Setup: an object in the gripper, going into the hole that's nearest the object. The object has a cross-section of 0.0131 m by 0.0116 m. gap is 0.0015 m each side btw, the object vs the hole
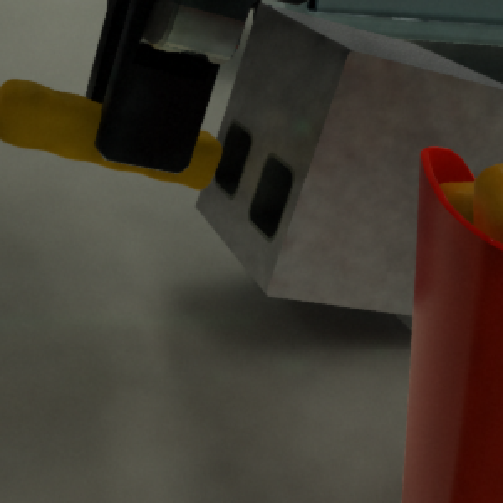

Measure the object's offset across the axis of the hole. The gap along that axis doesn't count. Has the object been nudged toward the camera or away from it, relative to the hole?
Toward it
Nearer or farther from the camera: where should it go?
farther
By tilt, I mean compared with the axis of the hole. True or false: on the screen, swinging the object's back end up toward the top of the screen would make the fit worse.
True
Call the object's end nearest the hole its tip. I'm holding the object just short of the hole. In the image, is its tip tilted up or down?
Down
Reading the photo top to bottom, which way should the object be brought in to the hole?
Toward the top
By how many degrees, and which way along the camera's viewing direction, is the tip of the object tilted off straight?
2° away from the camera
